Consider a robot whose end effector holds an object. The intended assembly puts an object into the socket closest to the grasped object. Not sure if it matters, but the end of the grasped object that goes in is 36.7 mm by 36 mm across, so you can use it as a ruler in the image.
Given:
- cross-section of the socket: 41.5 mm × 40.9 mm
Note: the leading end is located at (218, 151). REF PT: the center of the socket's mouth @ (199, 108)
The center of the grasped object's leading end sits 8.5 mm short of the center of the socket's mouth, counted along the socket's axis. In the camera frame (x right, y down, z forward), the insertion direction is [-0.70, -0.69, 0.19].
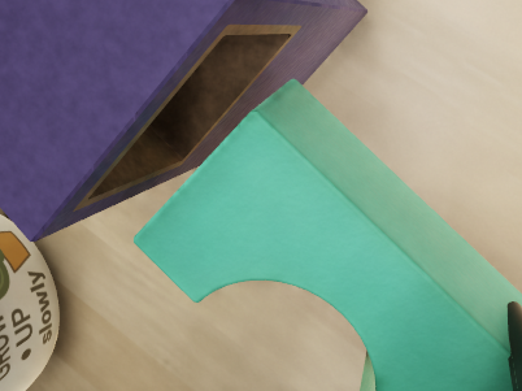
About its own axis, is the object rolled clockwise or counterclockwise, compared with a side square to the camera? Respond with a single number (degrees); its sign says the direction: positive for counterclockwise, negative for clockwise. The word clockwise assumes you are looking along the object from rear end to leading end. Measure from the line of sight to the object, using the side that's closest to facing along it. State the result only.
+24
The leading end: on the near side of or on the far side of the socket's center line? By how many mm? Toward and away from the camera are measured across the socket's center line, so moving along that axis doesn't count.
3.8 mm to the far side
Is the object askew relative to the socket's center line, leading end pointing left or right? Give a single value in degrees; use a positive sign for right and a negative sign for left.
-1
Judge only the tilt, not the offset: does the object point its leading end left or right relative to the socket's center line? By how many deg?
1° left
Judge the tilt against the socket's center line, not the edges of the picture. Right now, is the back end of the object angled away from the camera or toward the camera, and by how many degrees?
Away from the camera, 7 degrees
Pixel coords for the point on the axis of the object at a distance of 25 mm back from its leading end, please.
(305, 235)
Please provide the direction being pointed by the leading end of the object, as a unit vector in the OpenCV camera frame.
[-0.72, -0.69, 0.06]
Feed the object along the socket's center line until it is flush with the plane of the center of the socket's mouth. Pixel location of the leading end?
(190, 123)
